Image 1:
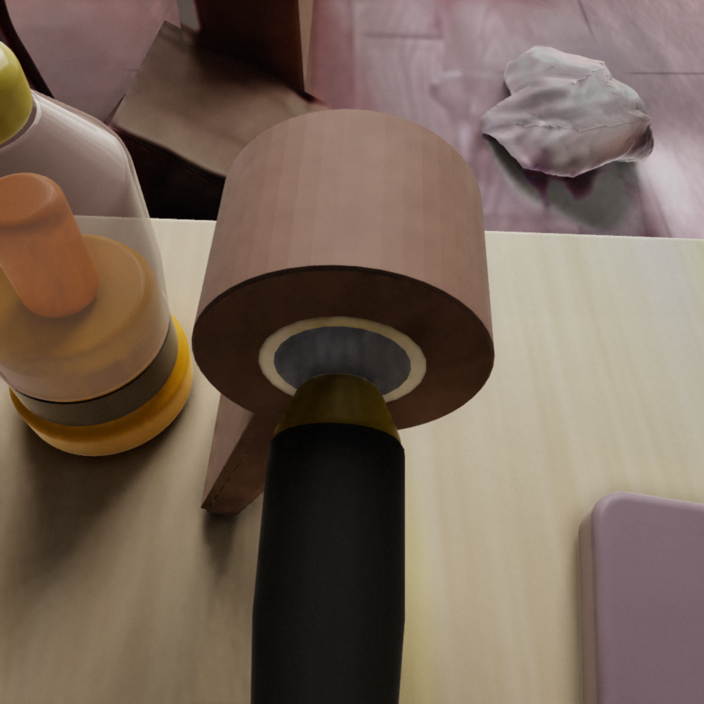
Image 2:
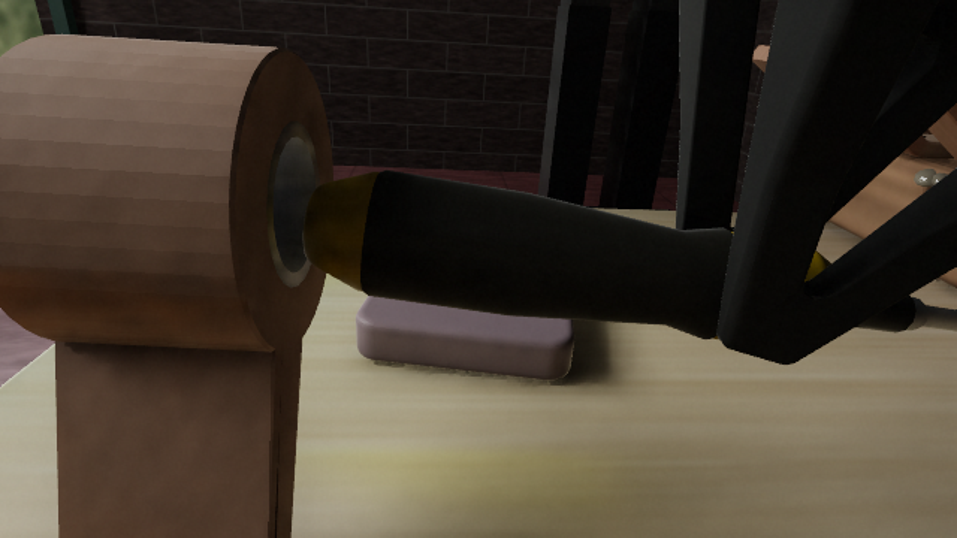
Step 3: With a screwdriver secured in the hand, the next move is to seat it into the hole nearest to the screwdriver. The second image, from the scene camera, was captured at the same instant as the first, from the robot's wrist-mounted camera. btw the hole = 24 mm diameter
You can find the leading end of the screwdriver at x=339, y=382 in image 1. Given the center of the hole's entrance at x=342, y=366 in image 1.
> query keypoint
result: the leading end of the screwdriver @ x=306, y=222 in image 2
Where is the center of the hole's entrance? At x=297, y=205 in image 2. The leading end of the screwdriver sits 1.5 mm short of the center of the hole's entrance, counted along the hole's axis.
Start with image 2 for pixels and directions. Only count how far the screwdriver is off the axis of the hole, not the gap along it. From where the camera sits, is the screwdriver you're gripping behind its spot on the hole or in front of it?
Behind
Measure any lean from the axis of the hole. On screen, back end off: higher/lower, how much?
Lower, 6°
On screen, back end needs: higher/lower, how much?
Higher, 6°
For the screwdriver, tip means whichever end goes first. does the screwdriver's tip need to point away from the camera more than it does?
yes
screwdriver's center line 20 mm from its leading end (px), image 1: x=334, y=493
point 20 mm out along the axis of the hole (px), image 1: x=335, y=472
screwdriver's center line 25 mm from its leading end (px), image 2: x=443, y=243
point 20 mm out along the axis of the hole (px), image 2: x=408, y=211
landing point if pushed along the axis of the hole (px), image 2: x=298, y=221
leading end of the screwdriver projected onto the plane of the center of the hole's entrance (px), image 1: x=340, y=375
